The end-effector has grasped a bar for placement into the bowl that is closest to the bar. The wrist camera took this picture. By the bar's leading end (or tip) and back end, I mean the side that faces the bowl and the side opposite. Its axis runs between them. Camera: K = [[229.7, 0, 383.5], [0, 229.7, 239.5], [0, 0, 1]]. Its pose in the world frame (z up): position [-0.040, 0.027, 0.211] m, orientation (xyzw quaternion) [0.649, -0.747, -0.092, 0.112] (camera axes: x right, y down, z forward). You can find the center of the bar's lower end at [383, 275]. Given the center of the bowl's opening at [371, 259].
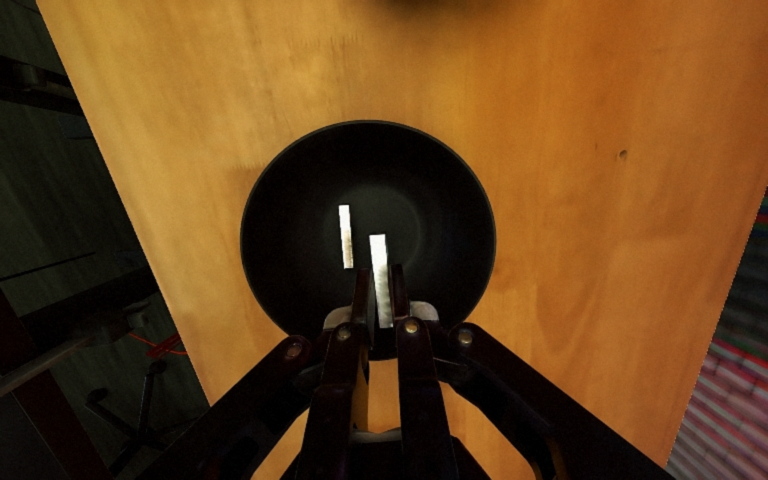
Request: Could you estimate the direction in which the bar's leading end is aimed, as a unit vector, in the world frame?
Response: [-0.14, -0.05, -0.99]
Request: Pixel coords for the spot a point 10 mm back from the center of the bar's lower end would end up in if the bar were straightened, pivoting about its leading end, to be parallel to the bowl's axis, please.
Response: [383, 283]
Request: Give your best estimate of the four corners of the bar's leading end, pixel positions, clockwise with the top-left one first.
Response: [371, 232], [386, 230], [394, 317], [380, 318]
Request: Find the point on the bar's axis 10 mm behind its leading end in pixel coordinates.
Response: [382, 281]
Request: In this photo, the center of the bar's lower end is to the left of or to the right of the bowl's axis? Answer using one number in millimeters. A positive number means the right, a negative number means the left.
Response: 7
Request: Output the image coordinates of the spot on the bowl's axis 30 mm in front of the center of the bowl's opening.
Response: [371, 279]
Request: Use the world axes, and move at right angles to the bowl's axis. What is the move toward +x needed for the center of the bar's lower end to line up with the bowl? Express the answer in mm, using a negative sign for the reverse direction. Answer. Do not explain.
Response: 7
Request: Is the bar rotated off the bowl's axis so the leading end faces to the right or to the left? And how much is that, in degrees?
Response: 4° right
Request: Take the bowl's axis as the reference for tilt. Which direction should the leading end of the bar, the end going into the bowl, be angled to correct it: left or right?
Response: left
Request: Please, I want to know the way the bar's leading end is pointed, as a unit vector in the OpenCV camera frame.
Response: [0.02, -0.16, 0.99]
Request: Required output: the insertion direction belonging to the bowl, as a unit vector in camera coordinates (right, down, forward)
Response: [-0.05, -0.28, 0.96]
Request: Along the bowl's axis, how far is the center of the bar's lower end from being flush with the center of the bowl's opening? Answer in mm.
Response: 12 mm
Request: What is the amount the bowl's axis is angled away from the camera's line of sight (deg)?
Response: 21
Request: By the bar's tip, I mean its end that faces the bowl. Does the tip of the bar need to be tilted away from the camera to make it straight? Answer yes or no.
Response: no
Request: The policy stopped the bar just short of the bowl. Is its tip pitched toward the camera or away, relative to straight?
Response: Its tip is pitched away from the camera.
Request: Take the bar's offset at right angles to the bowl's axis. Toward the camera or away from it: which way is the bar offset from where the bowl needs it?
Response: Away
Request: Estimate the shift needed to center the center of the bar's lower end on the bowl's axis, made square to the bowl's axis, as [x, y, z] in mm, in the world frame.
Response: [7.5, 6.1, 0.0]
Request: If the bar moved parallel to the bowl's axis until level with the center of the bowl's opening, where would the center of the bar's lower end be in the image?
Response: [382, 268]
